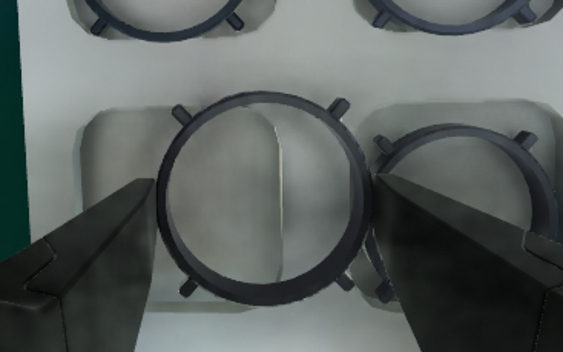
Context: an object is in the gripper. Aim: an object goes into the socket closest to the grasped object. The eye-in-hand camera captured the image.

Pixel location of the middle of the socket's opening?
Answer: (177, 210)
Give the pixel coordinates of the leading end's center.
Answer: (261, 193)
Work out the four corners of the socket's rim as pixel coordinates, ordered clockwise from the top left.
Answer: (69, 107), (281, 103), (284, 313), (78, 313)
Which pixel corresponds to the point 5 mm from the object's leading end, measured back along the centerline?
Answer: (263, 198)
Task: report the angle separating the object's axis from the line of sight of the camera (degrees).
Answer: 15
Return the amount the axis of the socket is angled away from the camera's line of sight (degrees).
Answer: 17
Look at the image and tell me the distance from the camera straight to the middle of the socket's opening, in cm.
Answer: 13.2 cm
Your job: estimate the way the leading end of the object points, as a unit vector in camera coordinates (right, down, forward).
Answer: [0.00, -0.06, 1.00]
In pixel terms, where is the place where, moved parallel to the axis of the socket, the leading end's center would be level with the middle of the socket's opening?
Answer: (259, 181)
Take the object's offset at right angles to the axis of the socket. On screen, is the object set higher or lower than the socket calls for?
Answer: higher
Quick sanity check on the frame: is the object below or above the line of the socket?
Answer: Above
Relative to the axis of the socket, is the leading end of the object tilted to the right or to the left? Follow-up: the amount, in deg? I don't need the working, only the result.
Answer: 3° left
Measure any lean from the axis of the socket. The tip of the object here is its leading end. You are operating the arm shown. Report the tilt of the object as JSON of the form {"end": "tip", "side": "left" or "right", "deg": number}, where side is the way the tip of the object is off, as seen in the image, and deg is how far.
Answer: {"end": "tip", "side": "left", "deg": 3}
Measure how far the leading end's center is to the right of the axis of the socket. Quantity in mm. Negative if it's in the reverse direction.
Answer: 20.4
